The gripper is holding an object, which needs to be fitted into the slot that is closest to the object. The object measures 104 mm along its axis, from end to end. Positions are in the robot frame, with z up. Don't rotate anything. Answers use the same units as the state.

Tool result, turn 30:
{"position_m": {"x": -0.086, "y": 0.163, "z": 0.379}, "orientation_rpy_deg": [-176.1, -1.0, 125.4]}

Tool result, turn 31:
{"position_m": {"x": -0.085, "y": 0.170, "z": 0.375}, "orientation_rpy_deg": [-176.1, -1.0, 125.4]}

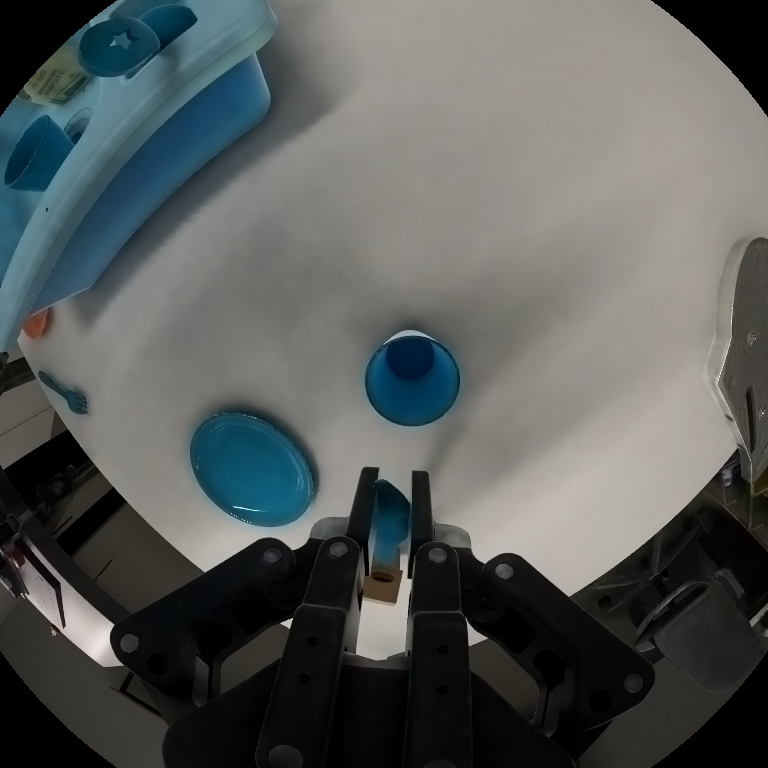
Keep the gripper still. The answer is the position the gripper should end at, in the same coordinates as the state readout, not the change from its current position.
{"x": -0.085, "y": 0.170, "z": 0.375}

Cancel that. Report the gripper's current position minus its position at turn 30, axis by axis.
{"x": 0.001, "y": 0.007, "z": -0.004}

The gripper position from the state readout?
{"x": -0.085, "y": 0.170, "z": 0.375}
